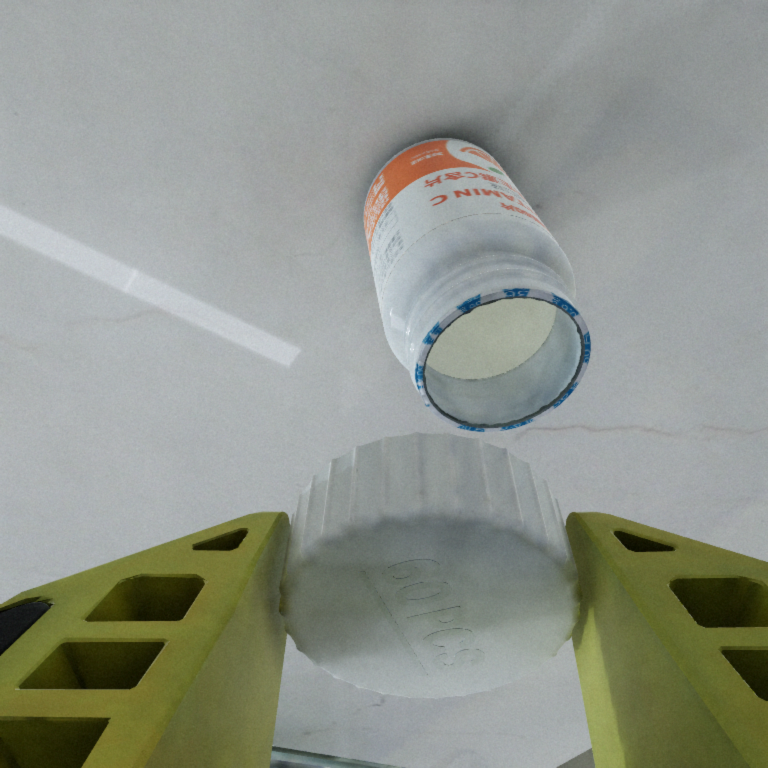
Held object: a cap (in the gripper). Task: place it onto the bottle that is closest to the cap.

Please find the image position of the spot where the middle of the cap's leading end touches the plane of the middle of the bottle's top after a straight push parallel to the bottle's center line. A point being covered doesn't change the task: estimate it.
(397, 393)
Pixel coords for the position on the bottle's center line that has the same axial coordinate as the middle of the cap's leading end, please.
(562, 504)
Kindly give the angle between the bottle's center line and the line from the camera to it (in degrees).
41°
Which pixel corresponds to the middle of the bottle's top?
(504, 367)
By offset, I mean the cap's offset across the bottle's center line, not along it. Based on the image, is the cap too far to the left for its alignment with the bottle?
Yes
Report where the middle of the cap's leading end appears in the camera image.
(425, 535)
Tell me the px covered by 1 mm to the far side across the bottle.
3.8
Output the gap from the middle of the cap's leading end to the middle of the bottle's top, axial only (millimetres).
35.1 mm
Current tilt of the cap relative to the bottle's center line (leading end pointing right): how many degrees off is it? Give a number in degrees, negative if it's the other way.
6
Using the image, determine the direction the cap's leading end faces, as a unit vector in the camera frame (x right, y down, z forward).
[0.02, -0.56, 0.83]
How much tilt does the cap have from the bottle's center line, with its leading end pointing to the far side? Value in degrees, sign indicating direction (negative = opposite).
7
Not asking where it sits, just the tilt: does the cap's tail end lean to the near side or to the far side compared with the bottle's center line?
Near side
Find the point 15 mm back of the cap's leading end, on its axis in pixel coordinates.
(429, 618)
